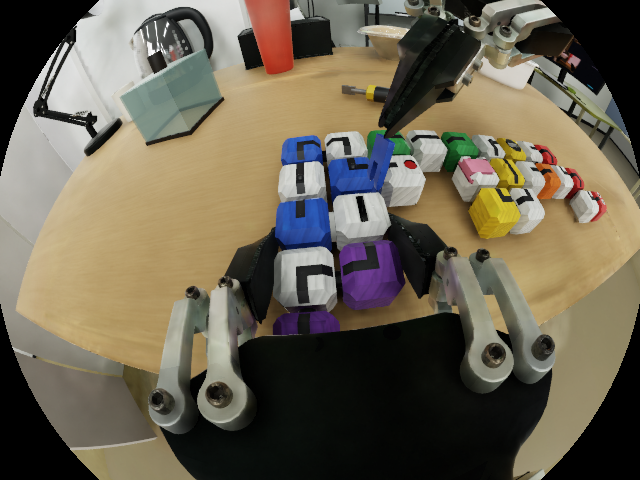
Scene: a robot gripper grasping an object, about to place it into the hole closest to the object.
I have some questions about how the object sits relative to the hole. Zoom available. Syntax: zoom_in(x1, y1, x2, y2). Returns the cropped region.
zoom_in(310, 90, 440, 220)
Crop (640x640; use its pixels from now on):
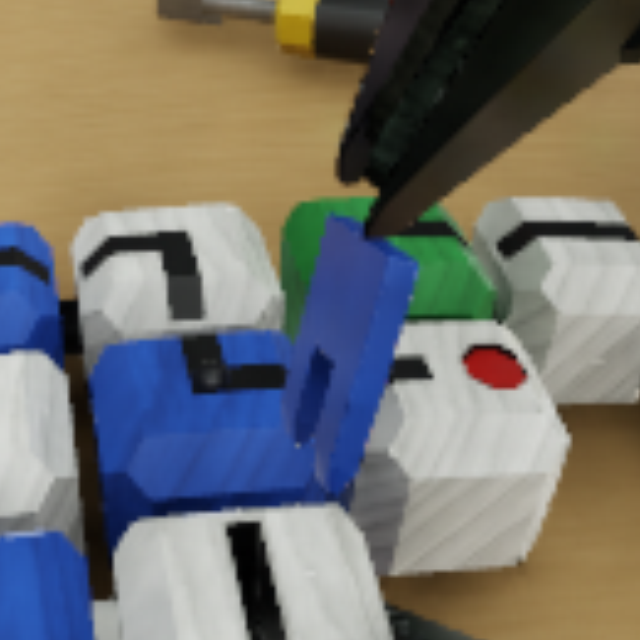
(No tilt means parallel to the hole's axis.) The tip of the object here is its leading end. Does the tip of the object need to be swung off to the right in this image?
Yes.
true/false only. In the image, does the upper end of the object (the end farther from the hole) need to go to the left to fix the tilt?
true
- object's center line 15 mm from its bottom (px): (351, 312)
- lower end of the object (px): (309, 462)
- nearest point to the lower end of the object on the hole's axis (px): (265, 464)
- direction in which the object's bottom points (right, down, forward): [-0.15, 0.78, 0.61]
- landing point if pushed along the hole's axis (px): (295, 576)
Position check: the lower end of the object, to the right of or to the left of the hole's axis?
right
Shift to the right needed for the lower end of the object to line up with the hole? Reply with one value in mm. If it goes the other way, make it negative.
-4.1
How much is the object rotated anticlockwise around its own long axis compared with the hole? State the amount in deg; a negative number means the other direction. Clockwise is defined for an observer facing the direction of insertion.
1
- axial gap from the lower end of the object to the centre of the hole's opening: 17.0 mm
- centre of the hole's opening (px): (255, 578)
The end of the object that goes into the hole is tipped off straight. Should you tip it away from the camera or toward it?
away
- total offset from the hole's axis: 4.2 mm
